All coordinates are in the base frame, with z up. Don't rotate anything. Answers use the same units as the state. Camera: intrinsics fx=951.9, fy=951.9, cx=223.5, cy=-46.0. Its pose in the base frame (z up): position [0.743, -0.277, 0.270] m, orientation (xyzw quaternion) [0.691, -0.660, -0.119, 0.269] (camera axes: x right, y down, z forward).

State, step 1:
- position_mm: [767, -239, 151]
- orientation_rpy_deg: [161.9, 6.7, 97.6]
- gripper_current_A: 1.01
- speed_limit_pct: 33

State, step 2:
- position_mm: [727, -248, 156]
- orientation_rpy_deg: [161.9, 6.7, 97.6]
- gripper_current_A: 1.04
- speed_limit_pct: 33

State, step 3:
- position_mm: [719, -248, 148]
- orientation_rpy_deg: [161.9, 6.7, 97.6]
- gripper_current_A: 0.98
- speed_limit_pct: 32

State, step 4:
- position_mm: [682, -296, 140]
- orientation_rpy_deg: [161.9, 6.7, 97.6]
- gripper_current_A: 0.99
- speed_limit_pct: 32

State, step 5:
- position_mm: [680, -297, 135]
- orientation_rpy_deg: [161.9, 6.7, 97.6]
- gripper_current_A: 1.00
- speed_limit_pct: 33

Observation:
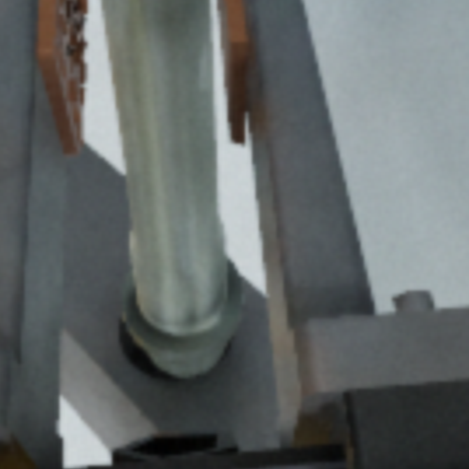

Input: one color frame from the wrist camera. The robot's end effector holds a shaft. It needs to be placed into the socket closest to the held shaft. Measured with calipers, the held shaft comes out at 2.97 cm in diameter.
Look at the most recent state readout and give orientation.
[161.9, 6.7, 97.6]
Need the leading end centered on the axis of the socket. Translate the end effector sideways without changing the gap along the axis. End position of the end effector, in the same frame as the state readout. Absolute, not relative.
[680, -295, 130]
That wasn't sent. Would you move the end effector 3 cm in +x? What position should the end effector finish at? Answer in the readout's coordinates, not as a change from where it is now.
[710, -297, 135]
